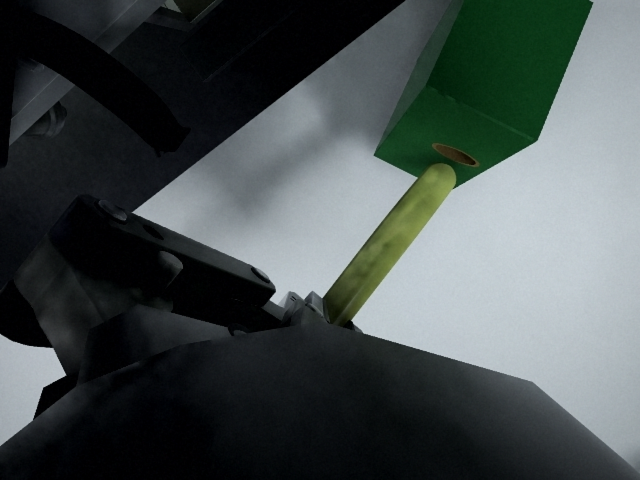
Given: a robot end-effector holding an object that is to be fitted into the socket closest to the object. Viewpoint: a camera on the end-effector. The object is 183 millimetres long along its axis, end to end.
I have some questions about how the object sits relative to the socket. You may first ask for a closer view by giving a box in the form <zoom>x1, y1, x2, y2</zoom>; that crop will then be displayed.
<zoom>320, 90, 530, 300</zoom>
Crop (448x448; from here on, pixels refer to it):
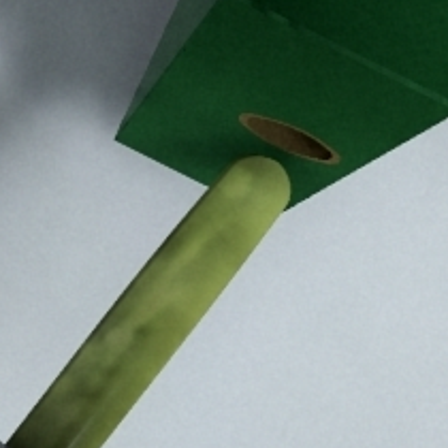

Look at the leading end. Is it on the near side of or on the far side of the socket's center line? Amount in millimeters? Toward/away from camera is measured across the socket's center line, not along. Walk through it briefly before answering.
Leading end at (272, 166), socket at (289, 138)
Gap along the axis ≈ 2.9 mm
Pushed straight in, it lands at (278, 152)
Its miss has a component of 16.4 px to the far side
Scale that way ≈ 2.39 px/mm
Offset = 16.4 / 2.39 = 6.9 mm
So: 6.9 mm to the far side

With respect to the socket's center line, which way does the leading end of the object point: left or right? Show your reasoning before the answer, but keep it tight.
Leading end at (272, 166)
50 mm back along its center line: (102, 382)
If it were straight, that would be at (163, 416)
The difference has a component of 69.8 px left
At about 5.75 px/mm, that's 69.8 / 5.75 = 12.1 mm
Its tail end leans asin(12.1 / 50) = 14° that way, so its leading end points right
So: right

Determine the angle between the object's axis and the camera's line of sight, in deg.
70

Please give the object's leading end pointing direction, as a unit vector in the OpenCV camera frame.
[0.62, -0.78, 0.07]
